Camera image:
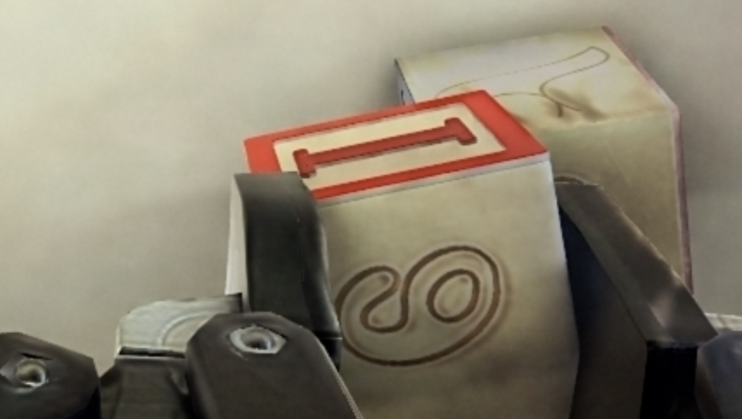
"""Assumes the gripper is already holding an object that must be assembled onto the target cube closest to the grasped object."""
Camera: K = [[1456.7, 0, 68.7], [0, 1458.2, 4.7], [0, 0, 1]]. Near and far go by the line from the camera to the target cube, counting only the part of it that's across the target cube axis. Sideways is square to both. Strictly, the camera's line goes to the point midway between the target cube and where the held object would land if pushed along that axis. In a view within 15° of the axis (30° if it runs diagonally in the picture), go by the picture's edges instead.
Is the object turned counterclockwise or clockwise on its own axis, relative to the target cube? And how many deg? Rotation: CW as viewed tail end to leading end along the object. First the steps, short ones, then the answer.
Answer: Across its leading end, its midline runs from [264, 254] to [504, 210]
Matched to the target cube, that would run from [263, 251] to [505, 213]
So it's rolled about 2° counterclockwise
=> 2 degrees counterclockwise
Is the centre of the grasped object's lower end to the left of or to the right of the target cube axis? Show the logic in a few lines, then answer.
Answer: Leading end at [383, 232], target cube at [567, 237]
Gap along the axis ≈ 5.6 mm
Pushed straight on, it lands at [376, 212]
Its miss has a component of 160.6 px left
Scale that way ≈ 8.08 px/mm
Offset = 160.6 / 8.08 = 19.9 mm
=> left
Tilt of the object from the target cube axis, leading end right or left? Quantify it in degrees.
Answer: 4 degrees left
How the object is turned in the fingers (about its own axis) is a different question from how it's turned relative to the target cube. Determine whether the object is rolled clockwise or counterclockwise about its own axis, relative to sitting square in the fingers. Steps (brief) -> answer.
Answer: Across its leading end, its midline runs from [264, 254] to [504, 210]
Square in the fingers, that would run from [262, 228] to [505, 236]
So it's rolled about 13° counterclockwise
=> counterclockwise
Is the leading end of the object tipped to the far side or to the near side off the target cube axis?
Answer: far side
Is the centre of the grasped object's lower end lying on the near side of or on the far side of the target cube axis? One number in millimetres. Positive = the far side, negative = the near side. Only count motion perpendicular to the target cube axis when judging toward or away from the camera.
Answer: -13.7
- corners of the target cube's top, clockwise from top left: [432, 144], [683, 106], [697, 326], [458, 359]
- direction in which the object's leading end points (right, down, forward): [0.04, -0.16, 0.99]
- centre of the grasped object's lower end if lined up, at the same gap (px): [580, 258]
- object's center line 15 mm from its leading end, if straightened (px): [405, 293]
